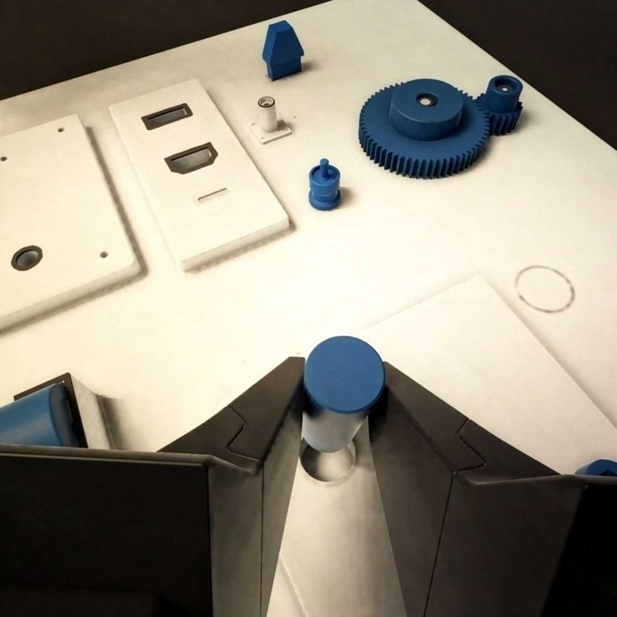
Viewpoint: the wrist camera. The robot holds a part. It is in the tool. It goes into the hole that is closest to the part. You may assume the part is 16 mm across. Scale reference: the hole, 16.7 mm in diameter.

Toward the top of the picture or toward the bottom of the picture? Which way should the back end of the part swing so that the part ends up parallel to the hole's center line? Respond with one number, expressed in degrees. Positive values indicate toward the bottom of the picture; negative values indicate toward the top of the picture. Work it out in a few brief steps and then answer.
Lower end at (328, 424)
30 mm back along its center line: (337, 398)
If it were straight, that would be at (328, 387)
The difference has a component of 10.3 px toward the bottom of the picture
At about 4.05 px/mm, that's 10.3 / 4.05 = 2.5 mm
Its back end leans asin(2.5 / 30) = 5° that way, so its lower end points toward the top of the picture
So: -5

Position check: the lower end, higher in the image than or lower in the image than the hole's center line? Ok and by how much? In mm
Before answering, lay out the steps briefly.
Lower end at (328, 424), hole at (327, 452)
Gap along the axis ≈ 7.5 mm
Pushed straight in, it lands at (328, 431)
Its miss has a component of 20.1 px toward the top of the picture
Scale that way ≈ 3.31 px/mm
Offset = 20.1 / 3.31 = 6.1 mm
So: 6.1 mm higher

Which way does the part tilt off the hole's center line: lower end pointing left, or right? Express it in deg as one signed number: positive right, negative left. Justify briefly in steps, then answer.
Lower end at (328, 424)
30 mm back along its center line: (337, 398)
If it were straight, that would be at (328, 387)
The difference has a component of 8.6 px right
At about 4.25 px/mm, that's 8.6 / 4.25 = 2.0 mm
Its back end leans asin(2.0 / 30) = 4° that way, so its lower end points left
So: -4

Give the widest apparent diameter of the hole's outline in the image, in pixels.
57

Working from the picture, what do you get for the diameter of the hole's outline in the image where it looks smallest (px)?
55

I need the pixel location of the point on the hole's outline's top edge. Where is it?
(326, 424)

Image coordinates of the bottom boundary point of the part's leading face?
(328, 453)

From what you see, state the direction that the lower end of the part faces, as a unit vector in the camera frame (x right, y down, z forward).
[-0.03, 0.44, 0.90]
